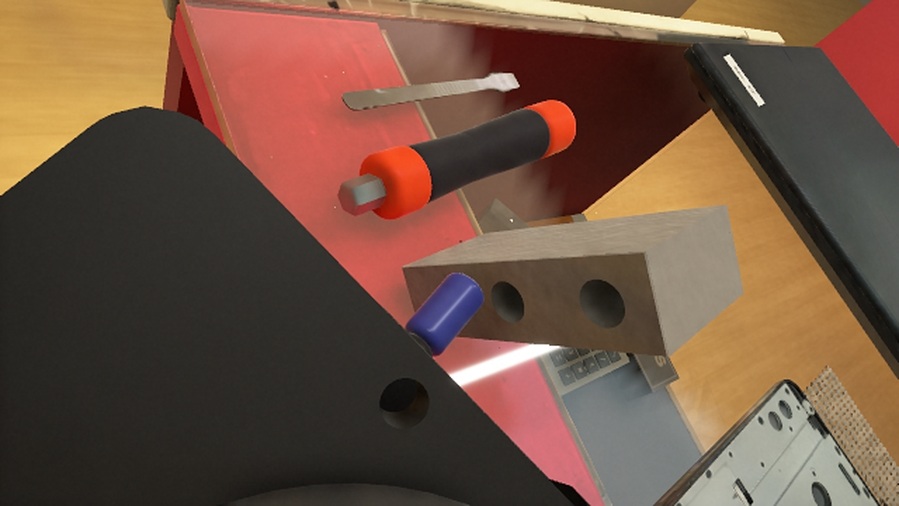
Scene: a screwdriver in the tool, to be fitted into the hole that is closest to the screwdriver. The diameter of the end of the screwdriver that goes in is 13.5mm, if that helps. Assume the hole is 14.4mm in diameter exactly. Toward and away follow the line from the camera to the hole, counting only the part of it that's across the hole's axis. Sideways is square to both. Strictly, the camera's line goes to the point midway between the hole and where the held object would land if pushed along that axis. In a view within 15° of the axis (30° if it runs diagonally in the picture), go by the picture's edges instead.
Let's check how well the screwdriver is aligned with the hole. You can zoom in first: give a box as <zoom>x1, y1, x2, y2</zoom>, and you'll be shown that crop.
<zoom>370, 190, 550, 370</zoom>
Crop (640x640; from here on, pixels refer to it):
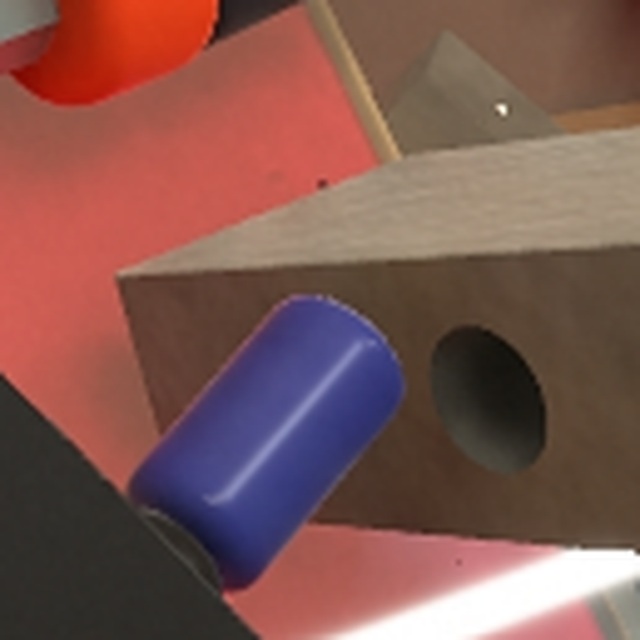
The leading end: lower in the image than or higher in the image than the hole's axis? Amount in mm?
Higher, 9.8 mm
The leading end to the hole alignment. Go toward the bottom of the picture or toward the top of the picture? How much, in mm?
Down, 9.8 mm
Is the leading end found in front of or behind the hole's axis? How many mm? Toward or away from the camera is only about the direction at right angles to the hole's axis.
In front, 5.6 mm
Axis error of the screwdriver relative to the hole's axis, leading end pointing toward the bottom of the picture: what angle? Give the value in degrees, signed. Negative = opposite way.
-21.0
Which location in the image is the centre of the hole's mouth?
(486,400)
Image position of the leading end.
(347,345)
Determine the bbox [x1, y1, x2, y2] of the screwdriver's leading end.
[283, 286, 412, 403]
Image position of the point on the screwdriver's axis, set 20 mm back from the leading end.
(208,512)
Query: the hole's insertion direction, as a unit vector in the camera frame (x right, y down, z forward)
[0.73, -0.30, 0.62]
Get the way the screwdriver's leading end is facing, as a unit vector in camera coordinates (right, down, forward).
[0.57, -0.63, 0.52]
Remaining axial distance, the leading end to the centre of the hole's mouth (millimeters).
16.4 mm
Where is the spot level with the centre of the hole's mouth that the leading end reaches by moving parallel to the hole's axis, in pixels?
(474,284)
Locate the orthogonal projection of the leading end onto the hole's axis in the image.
(362,466)
